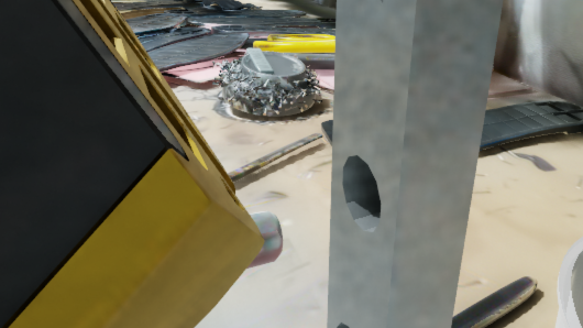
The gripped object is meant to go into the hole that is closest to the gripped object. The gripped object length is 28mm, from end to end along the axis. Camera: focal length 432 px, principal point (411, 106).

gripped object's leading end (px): (275, 234)
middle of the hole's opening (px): (360, 193)
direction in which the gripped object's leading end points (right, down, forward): [0.80, -0.05, 0.60]
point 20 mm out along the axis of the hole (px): (247, 224)
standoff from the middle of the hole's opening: 15 mm
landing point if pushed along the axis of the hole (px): (358, 209)
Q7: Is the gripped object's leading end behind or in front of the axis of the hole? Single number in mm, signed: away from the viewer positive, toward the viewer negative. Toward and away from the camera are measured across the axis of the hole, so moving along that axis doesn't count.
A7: 3
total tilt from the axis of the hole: 5 degrees
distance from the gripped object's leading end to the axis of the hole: 4 mm
